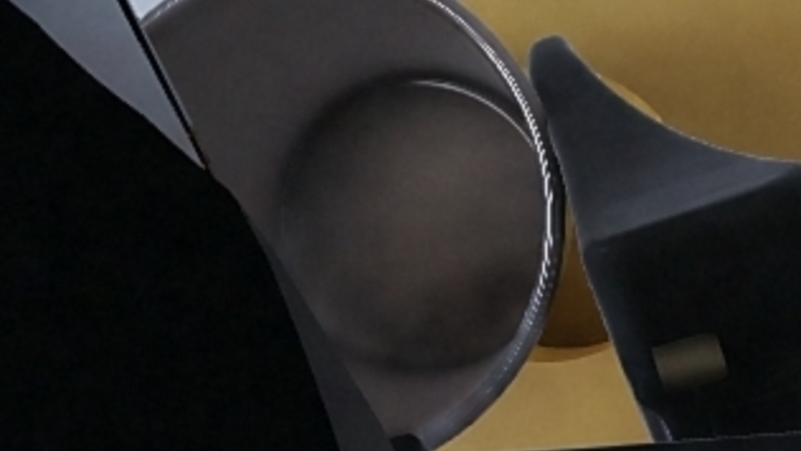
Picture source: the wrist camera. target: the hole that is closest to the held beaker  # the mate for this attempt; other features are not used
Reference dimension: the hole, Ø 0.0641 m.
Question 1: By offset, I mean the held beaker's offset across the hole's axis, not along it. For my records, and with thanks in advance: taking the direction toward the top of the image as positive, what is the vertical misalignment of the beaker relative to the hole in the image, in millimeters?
-2 mm
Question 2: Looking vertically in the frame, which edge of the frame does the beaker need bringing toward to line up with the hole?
The top edge
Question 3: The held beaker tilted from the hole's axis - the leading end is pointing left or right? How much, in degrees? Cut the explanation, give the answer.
left, 4 degrees
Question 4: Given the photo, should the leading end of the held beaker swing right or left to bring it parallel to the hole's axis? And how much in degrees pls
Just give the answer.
right, 4 degrees
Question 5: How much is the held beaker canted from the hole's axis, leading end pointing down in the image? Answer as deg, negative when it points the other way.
-1
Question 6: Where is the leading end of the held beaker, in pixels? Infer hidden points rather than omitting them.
(420, 221)
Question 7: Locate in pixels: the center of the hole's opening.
(542, 213)
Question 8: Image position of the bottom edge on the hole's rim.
(542, 362)
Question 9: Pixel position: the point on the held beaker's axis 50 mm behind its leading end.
(357, 220)
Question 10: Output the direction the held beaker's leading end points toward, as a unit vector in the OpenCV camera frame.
[0.17, -0.02, 0.98]
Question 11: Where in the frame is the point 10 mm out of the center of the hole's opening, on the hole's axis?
(534, 212)
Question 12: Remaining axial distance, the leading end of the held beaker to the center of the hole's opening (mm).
Unclear when looking along the axis: about 3 to 27 mm. A side view would settle it.
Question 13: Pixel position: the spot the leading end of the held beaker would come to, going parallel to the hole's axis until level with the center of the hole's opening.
(442, 223)
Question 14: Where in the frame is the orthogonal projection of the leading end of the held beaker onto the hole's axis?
(528, 211)
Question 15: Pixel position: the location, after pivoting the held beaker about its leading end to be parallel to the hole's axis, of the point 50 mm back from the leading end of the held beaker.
(336, 213)
